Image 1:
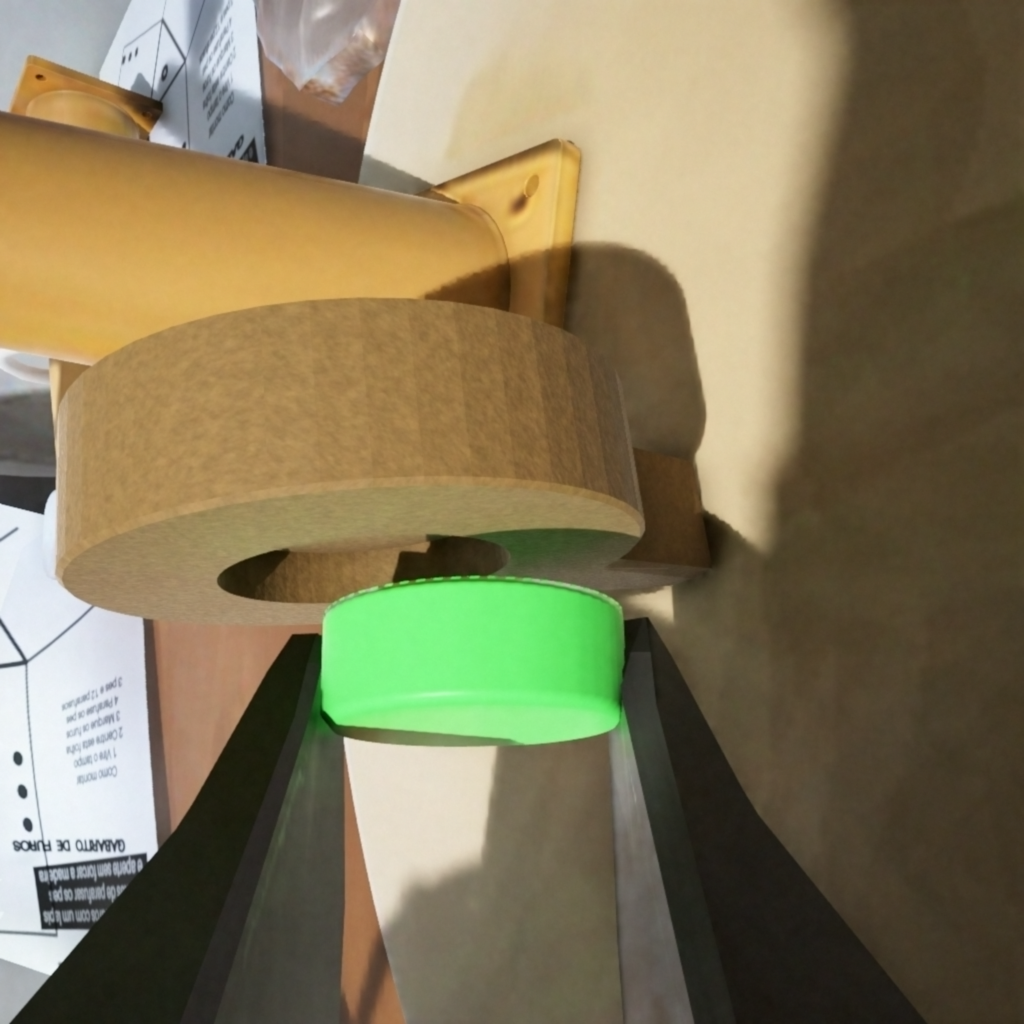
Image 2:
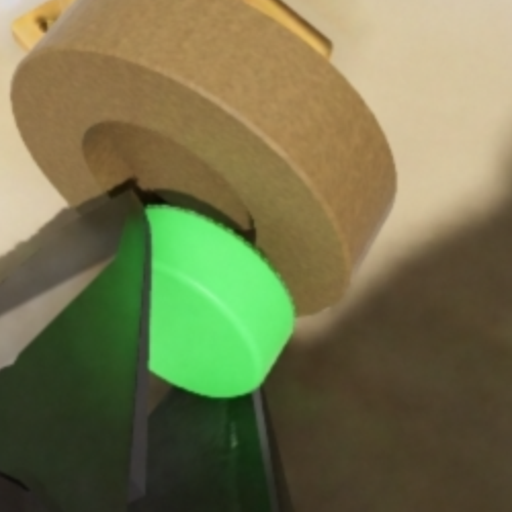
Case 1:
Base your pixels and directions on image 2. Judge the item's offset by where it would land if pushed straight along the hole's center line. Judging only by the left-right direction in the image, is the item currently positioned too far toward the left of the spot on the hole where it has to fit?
No
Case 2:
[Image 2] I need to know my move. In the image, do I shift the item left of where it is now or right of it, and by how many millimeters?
Left of it, 13.3 mm
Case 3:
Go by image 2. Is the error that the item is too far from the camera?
Yes
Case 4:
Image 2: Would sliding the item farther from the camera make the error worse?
Yes
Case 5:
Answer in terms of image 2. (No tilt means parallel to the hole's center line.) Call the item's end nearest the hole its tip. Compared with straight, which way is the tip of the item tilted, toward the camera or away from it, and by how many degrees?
Away from the camera, 7.9°
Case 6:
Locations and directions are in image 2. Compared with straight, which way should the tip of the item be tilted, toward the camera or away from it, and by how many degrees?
Toward the camera, 7.9°
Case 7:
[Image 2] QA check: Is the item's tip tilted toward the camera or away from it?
The tip is tilted 7.9° away from the camera.
